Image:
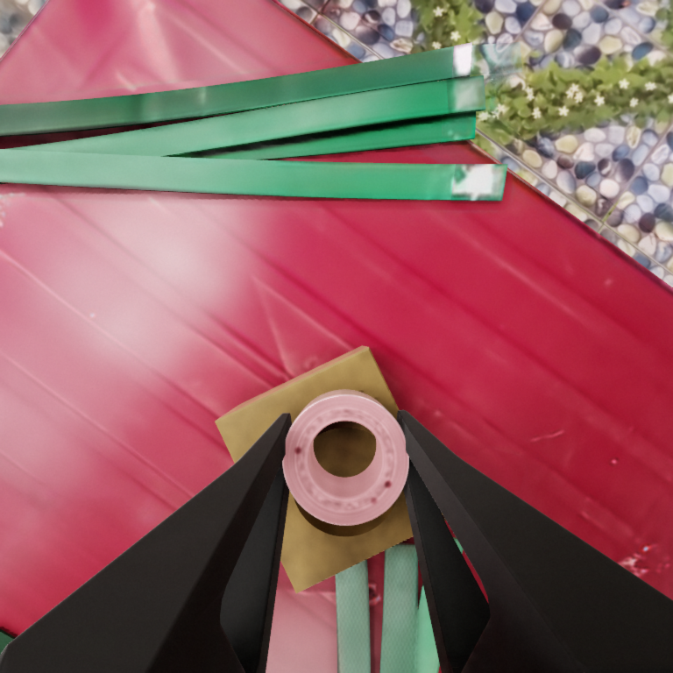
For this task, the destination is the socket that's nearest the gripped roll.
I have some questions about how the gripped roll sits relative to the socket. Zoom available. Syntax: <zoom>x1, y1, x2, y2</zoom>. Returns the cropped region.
<zoom>190, 270, 550, 630</zoom>
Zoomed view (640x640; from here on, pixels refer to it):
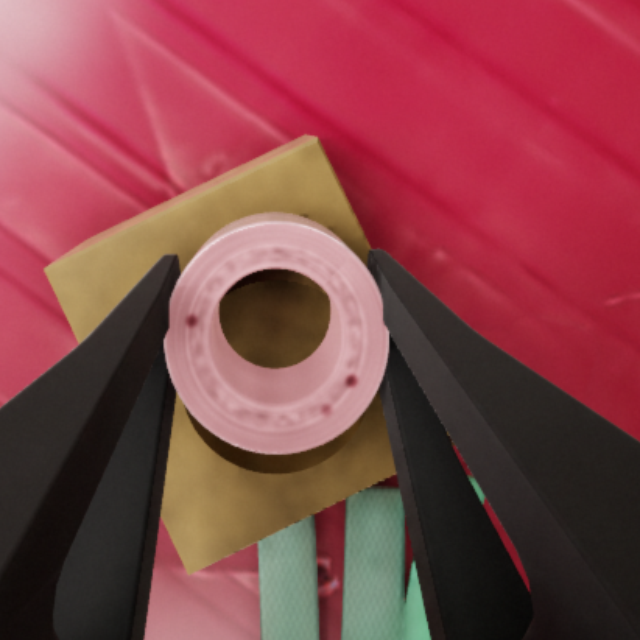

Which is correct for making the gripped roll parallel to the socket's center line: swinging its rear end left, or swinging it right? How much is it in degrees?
right, 1°

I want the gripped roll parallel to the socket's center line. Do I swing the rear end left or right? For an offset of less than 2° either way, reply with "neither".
neither

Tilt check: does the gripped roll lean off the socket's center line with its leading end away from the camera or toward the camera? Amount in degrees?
away, 4°

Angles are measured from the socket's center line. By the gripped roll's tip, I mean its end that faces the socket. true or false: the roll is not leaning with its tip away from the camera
false

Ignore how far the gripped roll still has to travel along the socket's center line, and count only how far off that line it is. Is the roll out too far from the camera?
No

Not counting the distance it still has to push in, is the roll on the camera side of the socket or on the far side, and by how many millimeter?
On the camera side, 15.8 mm.

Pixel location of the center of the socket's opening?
(276, 377)

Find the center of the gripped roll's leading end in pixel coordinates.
(274, 309)

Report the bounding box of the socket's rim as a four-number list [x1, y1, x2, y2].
[180, 280, 372, 473]

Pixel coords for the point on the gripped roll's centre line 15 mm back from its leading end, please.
(276, 333)

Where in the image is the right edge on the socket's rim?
(372, 368)

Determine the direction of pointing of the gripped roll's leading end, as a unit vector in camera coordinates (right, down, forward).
[0.01, 0.08, 1.00]

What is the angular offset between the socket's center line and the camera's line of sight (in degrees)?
26°

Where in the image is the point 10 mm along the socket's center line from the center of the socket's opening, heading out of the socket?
(278, 402)

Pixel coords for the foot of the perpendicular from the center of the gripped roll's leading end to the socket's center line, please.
(276, 383)

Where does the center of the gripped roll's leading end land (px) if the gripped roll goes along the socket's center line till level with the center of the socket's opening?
(274, 304)

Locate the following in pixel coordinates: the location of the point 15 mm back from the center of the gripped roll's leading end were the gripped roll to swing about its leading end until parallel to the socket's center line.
(277, 339)
